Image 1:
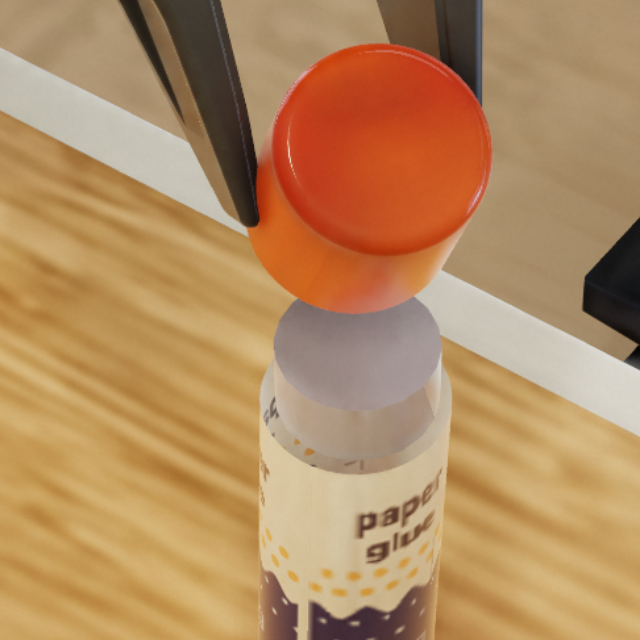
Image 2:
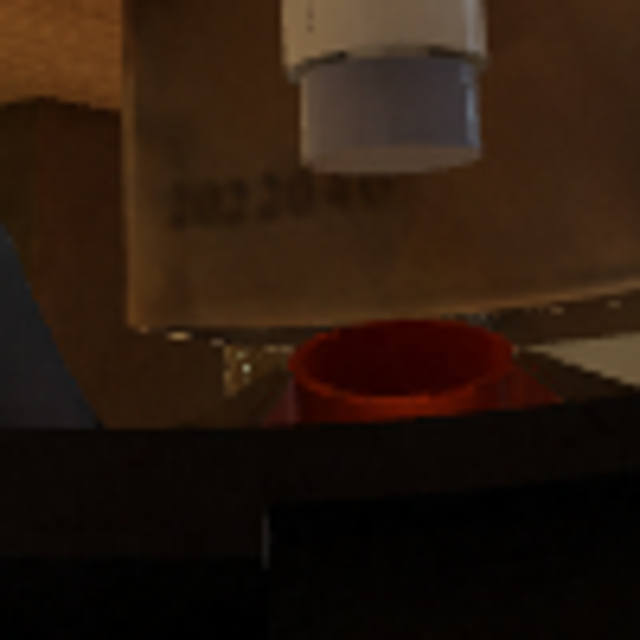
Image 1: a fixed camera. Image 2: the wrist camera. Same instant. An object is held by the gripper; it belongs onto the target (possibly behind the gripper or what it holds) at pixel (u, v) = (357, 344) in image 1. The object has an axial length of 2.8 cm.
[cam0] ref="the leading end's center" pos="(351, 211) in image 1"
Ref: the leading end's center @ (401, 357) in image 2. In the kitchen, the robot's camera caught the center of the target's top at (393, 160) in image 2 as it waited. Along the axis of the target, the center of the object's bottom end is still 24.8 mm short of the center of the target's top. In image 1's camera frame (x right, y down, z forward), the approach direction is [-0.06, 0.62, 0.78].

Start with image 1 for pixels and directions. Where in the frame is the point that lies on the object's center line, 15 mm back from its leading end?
(366, 176)
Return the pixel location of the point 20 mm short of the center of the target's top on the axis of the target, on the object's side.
(358, 247)
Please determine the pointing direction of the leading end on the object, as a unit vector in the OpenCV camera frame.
[-0.19, 0.26, 0.95]
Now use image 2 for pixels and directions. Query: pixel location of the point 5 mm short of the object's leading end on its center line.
(403, 394)
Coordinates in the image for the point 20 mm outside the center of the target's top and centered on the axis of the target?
(401, 319)
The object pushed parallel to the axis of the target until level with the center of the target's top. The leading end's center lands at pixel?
(391, 157)
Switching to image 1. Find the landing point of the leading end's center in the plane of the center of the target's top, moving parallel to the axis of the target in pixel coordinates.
(350, 332)
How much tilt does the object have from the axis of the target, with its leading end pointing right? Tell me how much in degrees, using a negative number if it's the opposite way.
-7
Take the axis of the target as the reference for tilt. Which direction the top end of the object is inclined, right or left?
It is inclined to the right.
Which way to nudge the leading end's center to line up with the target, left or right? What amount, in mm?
right, 0.9 mm
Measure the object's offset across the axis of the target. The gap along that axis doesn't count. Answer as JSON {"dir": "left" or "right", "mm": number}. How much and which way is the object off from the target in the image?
{"dir": "left", "mm": 0.9}
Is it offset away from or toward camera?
Away
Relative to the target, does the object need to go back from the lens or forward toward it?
Forward toward the lens, 1.9 mm.
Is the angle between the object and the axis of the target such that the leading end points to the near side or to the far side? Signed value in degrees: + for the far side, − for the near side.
23
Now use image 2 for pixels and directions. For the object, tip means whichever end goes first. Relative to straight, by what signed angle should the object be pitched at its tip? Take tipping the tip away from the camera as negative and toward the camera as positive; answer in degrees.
-24°
